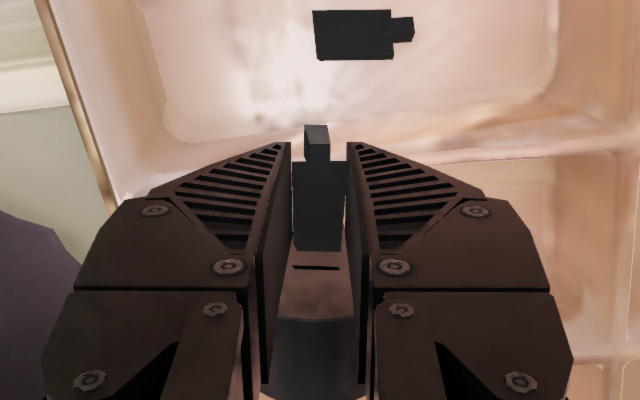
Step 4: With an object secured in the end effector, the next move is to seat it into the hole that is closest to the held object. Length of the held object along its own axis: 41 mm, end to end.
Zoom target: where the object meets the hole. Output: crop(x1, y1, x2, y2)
crop(230, 50, 490, 310)
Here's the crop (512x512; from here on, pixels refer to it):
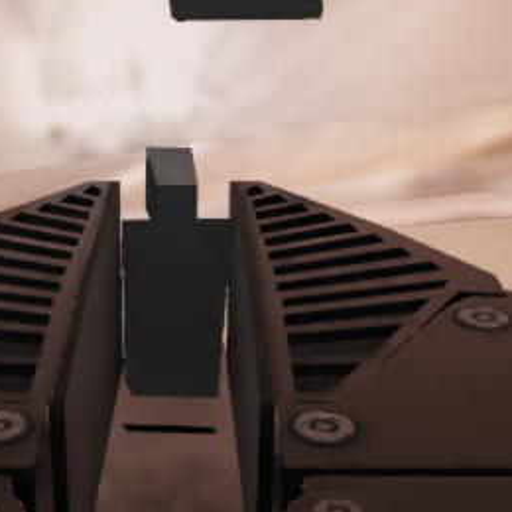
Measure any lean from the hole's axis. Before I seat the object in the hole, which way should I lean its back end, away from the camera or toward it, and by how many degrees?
Away from the camera, by 13.4 degrees.
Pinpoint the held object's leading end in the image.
(172, 398)
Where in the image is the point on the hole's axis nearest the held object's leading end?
(169, 380)
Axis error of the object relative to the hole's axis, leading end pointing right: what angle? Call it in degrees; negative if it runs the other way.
-0.6
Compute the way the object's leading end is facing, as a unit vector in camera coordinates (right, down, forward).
[-0.01, 0.80, 0.60]
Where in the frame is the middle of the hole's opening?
(169, 429)
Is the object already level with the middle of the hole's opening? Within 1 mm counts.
No
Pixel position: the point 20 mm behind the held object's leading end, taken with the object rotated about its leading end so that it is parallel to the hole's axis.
(172, 273)
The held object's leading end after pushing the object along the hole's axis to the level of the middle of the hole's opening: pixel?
(172, 448)
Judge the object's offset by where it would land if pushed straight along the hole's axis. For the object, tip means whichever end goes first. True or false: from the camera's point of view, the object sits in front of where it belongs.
True
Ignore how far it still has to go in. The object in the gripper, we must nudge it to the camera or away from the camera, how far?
Away from the camera, 6 mm.
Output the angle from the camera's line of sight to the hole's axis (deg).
59.0°
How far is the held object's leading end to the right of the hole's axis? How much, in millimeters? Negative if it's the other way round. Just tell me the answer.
0
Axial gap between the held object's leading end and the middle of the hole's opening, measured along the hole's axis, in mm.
9 mm
